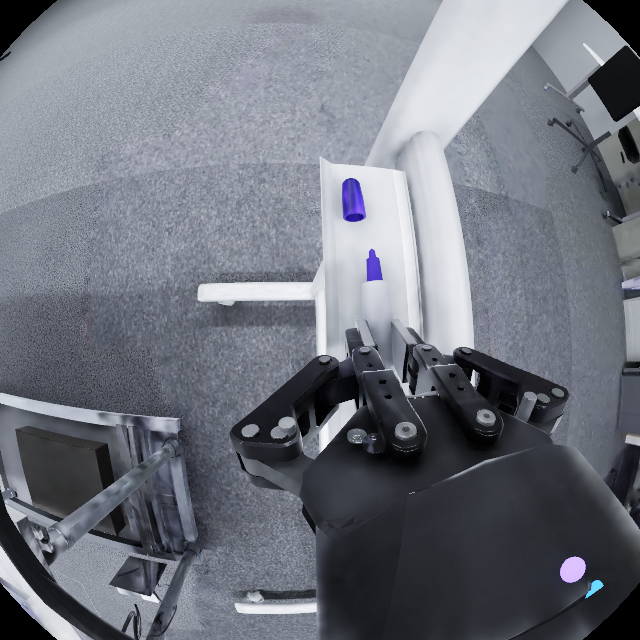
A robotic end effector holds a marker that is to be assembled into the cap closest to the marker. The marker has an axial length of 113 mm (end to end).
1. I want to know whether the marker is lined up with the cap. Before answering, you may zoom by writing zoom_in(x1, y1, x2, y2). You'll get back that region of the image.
zoom_in(290, 160, 420, 290)
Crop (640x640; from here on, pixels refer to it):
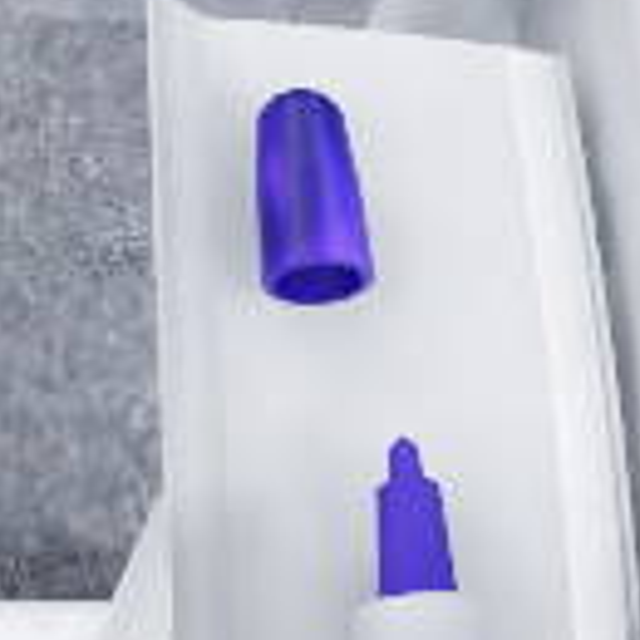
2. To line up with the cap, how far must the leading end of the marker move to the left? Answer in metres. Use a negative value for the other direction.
0.009
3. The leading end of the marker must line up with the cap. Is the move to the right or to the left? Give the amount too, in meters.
left, 0.009 m
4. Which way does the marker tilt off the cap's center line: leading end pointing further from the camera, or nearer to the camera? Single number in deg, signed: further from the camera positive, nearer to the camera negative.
-1
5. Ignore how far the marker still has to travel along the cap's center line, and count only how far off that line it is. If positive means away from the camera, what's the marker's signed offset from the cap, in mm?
-3 mm
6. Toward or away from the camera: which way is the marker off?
Toward the camera
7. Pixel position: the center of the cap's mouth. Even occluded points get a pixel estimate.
(318, 283)
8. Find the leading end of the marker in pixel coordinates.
(401, 433)
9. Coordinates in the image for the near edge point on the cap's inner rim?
(315, 264)
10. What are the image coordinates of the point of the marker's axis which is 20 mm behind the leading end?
(417, 588)
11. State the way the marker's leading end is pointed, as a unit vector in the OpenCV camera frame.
[-0.06, -0.99, 0.08]
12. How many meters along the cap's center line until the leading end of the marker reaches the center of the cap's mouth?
0.023 m
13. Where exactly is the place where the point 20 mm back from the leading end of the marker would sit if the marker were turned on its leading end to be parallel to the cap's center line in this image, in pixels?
(417, 588)
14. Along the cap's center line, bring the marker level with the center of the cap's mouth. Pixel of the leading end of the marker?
(382, 267)
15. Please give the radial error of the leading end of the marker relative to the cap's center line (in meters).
0.009 m
